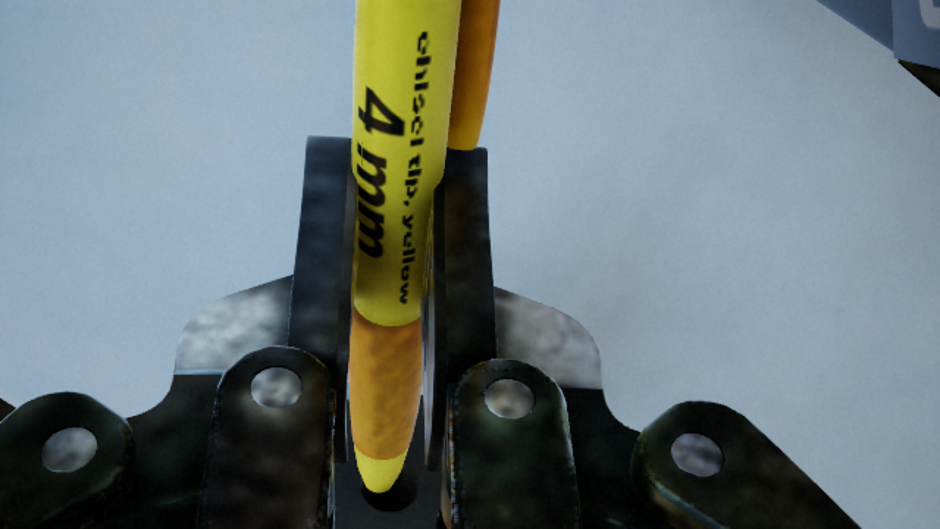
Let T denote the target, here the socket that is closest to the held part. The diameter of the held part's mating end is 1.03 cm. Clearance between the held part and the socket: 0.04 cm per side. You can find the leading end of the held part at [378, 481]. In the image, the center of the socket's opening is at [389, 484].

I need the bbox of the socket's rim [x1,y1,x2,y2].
[359, 458, 420, 512]
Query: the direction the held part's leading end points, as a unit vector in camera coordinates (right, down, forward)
[-0.09, 0.67, 0.74]
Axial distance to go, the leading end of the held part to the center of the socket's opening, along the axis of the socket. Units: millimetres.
9 mm
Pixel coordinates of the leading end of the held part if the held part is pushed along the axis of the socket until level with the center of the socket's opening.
[377, 506]
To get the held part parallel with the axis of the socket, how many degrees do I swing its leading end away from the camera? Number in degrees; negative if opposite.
1
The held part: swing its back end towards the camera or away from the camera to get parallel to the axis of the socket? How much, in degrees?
towards, 1°
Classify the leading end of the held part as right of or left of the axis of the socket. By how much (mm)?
left, 2 mm
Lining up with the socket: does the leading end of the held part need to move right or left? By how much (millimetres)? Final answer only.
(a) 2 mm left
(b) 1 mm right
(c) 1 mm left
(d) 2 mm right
d
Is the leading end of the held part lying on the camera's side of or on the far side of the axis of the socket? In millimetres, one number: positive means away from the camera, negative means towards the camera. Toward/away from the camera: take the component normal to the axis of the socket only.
-5
